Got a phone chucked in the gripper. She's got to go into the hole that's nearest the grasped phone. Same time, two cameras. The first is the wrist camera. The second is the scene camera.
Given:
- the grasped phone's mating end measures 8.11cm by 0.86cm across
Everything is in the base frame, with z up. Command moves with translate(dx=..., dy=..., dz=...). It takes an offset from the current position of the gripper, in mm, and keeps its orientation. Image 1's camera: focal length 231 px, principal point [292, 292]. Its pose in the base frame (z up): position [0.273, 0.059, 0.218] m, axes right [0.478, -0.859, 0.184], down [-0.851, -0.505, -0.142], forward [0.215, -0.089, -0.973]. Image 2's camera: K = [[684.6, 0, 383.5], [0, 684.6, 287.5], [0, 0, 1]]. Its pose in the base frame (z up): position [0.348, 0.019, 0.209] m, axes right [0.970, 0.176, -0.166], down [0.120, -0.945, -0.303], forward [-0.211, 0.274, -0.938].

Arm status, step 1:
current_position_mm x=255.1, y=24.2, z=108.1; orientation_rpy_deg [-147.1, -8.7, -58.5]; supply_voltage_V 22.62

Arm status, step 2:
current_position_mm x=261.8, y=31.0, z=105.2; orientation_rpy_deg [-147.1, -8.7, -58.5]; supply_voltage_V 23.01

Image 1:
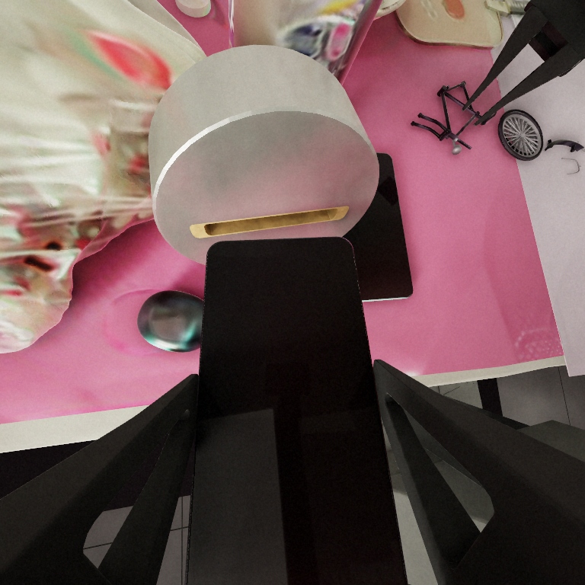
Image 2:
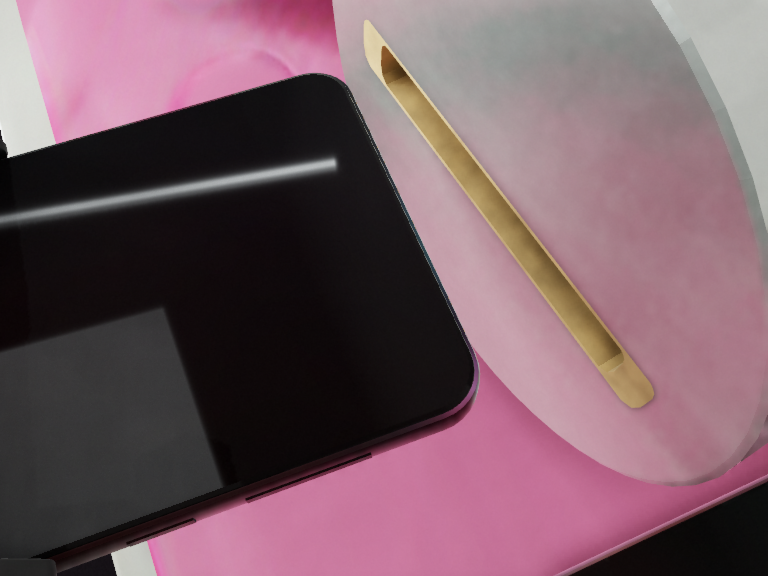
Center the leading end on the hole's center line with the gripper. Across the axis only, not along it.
translate(dx=-0.4, dy=-1.9, dz=-6.9)
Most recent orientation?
[-147.1, -8.7, -58.5]
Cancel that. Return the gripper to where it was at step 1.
translate(dx=-6.7, dy=-6.8, dz=2.9)
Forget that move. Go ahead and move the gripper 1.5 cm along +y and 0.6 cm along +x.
translate(dx=6.0, dy=15.0, dz=0.0)
